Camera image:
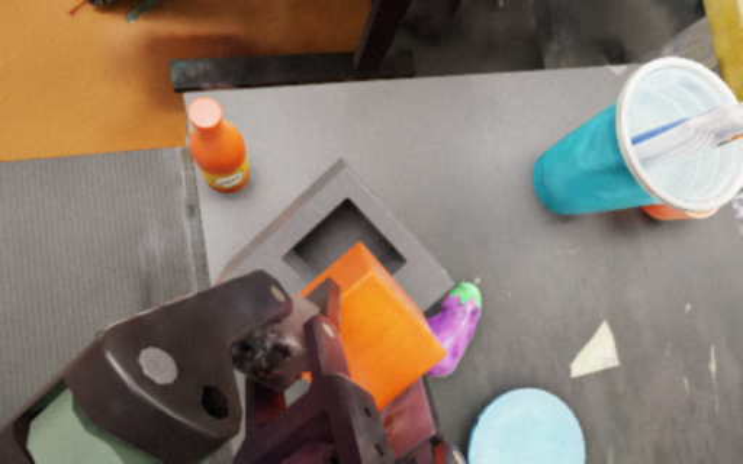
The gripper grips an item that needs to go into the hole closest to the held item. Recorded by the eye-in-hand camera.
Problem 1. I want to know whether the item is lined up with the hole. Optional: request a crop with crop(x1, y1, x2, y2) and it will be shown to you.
crop(160, 120, 480, 440)
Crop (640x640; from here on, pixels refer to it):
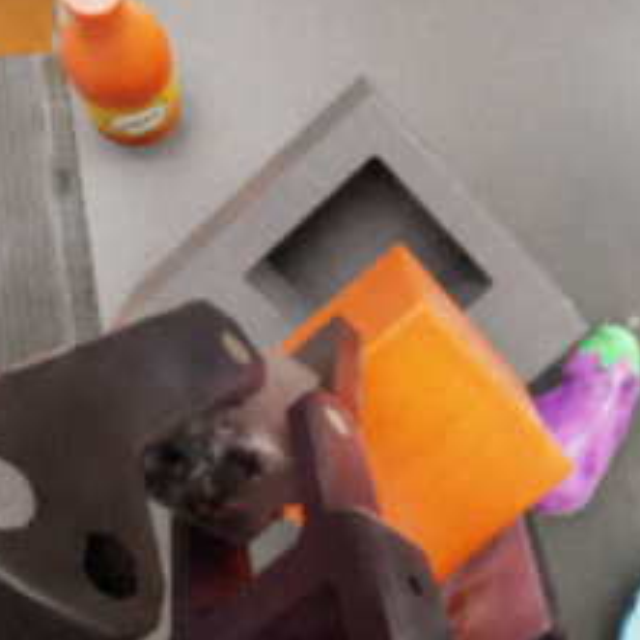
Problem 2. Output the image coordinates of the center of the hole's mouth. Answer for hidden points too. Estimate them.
x=371, y=279
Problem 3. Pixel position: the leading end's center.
x=389, y=374
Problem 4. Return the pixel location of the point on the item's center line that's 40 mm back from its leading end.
x=407, y=456
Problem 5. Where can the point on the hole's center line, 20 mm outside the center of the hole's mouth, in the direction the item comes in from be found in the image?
x=375, y=307
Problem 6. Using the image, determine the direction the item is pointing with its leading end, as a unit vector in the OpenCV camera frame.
[-0.12, -0.22, 0.97]
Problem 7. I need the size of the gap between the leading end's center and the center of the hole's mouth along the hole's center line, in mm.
26 mm
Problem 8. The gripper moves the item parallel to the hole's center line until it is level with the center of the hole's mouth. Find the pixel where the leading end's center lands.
x=382, y=332
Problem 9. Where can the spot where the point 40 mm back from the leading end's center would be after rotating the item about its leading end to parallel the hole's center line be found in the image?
x=404, y=465
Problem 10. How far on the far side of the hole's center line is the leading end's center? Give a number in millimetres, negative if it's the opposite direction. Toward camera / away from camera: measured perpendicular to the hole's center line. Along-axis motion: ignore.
15
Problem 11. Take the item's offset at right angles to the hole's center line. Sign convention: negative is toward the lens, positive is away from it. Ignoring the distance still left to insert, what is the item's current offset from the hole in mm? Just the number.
15
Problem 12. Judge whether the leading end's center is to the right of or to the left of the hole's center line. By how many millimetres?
Right, 1 mm
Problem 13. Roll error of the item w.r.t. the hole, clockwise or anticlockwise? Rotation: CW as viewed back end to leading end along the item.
Clockwise
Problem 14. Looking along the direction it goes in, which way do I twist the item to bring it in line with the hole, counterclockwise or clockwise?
Twist it 2° counterclockwise.
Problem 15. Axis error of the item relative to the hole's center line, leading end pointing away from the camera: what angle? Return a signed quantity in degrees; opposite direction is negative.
3
